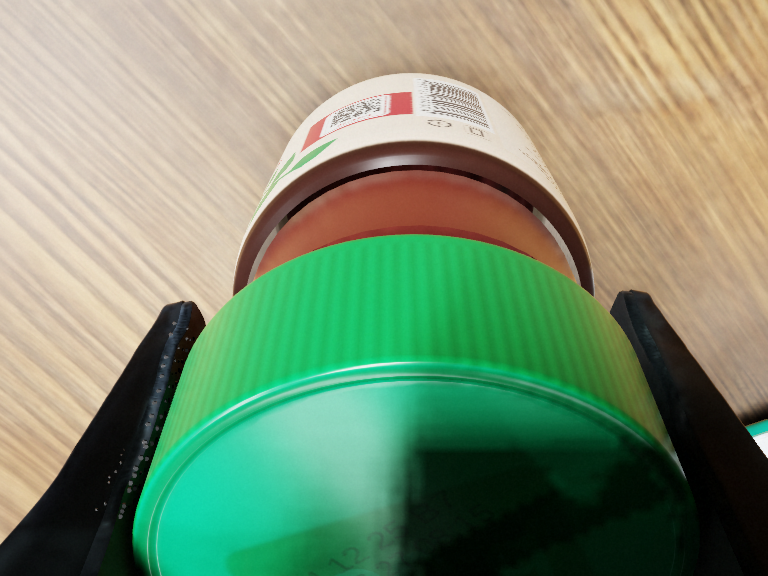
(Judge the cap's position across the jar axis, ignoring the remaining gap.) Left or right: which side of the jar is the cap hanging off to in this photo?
left
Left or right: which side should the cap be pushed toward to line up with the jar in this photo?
right
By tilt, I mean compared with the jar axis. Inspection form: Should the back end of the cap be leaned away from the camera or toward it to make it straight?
The back end should be leaned 4° toward the camera.
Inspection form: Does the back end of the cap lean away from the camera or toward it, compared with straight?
The back end leans 4° away from the camera.
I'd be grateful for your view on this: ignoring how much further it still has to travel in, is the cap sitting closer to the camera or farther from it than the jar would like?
farther
